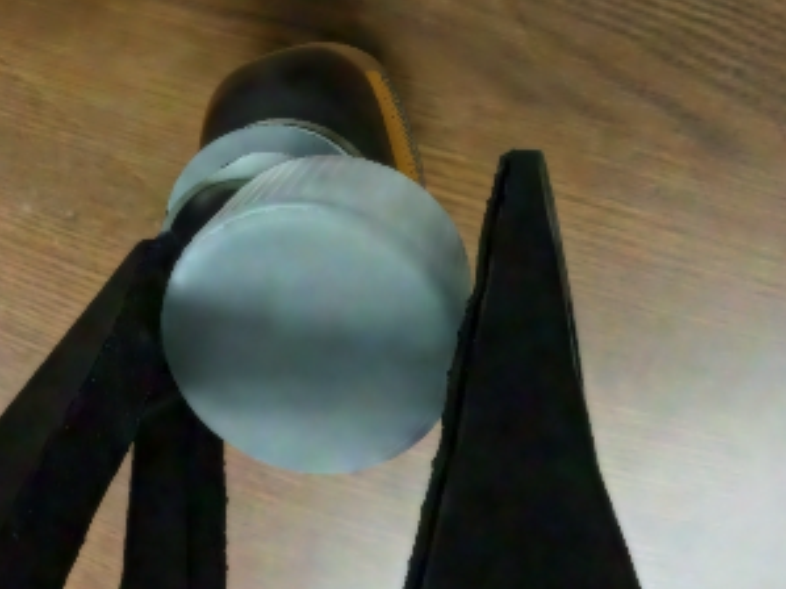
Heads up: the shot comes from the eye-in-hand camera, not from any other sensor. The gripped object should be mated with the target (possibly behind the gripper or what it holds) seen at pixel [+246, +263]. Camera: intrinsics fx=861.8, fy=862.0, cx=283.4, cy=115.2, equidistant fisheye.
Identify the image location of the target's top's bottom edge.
[247, 352]

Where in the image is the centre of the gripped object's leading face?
[336, 285]

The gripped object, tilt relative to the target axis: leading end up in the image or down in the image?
up

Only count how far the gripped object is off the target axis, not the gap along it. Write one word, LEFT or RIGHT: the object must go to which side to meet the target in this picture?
LEFT

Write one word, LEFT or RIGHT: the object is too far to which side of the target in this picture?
RIGHT

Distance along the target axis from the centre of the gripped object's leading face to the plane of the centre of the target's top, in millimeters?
4.3 mm

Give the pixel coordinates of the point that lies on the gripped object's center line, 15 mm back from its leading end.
[307, 344]

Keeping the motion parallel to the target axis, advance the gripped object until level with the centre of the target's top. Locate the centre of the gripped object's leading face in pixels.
[340, 275]

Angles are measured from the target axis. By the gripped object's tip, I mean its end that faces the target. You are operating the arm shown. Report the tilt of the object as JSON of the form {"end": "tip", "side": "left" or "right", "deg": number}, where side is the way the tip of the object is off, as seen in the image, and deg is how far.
{"end": "tip", "side": "right", "deg": 3}

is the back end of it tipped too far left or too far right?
left

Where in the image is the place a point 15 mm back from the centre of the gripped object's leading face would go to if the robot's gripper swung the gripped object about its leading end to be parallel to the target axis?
[316, 328]

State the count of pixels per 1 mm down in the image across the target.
8.2

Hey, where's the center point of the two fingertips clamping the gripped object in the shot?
[335, 260]

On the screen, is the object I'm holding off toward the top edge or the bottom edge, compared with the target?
bottom

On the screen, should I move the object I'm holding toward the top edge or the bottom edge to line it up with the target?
top

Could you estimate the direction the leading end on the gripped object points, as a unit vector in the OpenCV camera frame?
[0.24, -0.19, 0.95]
